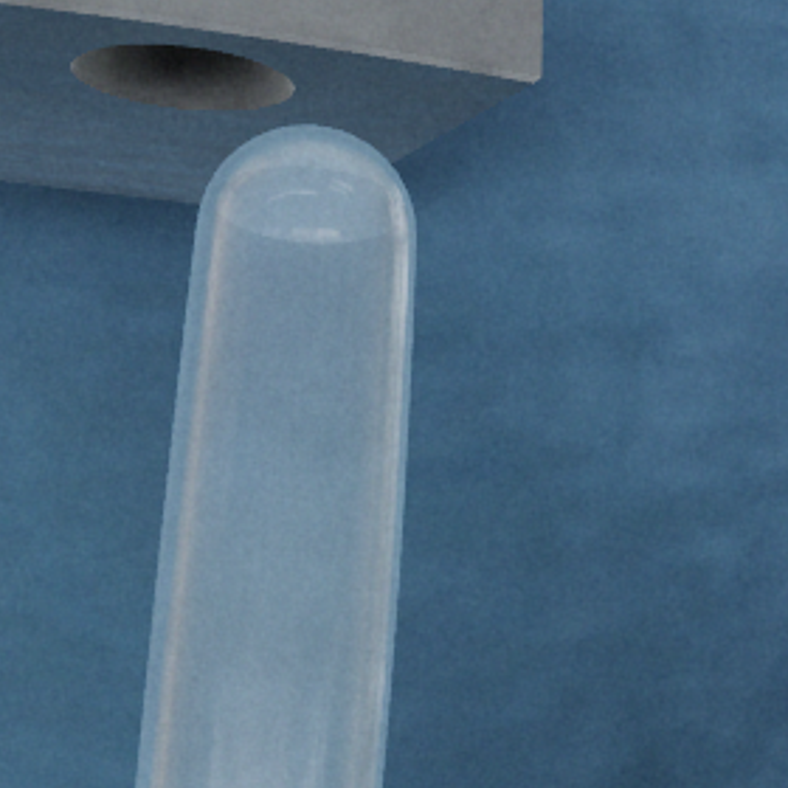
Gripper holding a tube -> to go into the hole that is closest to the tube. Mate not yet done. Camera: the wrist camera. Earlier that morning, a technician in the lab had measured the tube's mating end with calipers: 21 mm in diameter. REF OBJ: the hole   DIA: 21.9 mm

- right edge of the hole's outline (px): [293, 91]
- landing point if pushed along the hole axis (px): [316, 101]
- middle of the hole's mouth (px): [182, 80]
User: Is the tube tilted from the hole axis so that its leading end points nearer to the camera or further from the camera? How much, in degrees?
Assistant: further, 13°
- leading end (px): [313, 136]
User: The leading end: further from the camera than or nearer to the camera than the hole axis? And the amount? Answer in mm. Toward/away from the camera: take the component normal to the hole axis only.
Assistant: further, 2.9 mm
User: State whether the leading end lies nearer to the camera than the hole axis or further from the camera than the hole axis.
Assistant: further
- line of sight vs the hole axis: 74°
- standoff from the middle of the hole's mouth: 3.7 mm
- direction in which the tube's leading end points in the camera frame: [0.09, -0.92, 0.38]
